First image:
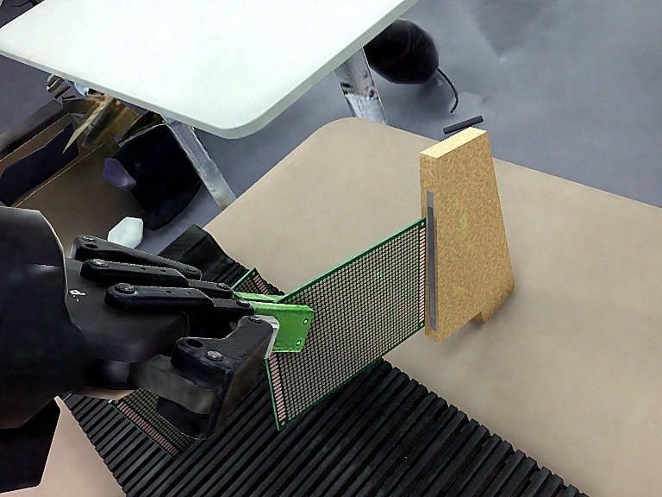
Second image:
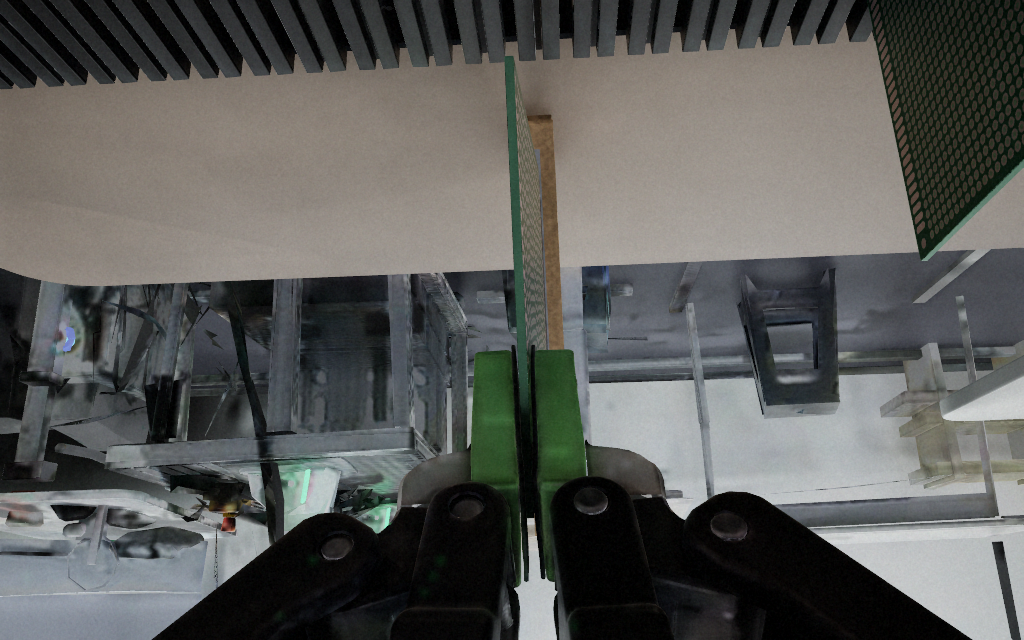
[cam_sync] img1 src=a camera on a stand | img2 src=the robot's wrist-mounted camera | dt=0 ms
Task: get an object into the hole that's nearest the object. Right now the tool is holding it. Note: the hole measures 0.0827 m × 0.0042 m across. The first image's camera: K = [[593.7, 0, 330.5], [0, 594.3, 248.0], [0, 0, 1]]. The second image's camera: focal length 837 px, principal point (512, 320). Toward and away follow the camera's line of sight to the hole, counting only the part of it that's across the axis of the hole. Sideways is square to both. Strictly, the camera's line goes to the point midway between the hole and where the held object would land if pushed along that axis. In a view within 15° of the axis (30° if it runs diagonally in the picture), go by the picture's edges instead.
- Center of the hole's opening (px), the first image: (431, 265)
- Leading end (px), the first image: (424, 274)
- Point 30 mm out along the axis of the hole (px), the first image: (397, 288)
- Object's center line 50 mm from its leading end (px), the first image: (367, 311)
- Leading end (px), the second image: (541, 295)
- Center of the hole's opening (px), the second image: (539, 307)
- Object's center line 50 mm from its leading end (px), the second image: (535, 293)
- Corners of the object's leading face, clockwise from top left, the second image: (533, 168), (538, 168), (549, 420), (544, 421)
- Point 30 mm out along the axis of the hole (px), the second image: (537, 303)
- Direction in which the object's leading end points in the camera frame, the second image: [0.07, -0.02, 1.00]
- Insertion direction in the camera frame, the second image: [0.05, 0.03, 1.00]
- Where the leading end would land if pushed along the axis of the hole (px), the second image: (541, 295)
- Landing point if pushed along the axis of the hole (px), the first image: (430, 270)
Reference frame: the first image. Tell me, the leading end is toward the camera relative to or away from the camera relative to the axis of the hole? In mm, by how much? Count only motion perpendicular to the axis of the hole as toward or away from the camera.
Away, 3 mm
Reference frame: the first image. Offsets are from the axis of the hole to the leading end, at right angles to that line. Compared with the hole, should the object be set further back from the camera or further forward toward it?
Further forward
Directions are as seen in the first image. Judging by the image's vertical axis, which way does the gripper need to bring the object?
Up
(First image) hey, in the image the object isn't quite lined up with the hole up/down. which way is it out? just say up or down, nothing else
down
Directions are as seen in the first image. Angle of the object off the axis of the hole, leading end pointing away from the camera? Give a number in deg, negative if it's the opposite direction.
3
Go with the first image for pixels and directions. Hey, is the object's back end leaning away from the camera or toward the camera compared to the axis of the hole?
Toward
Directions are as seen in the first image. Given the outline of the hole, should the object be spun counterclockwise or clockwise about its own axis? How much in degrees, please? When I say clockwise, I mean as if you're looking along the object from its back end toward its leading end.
0°
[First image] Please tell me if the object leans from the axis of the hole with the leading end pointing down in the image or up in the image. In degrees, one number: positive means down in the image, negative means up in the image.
1
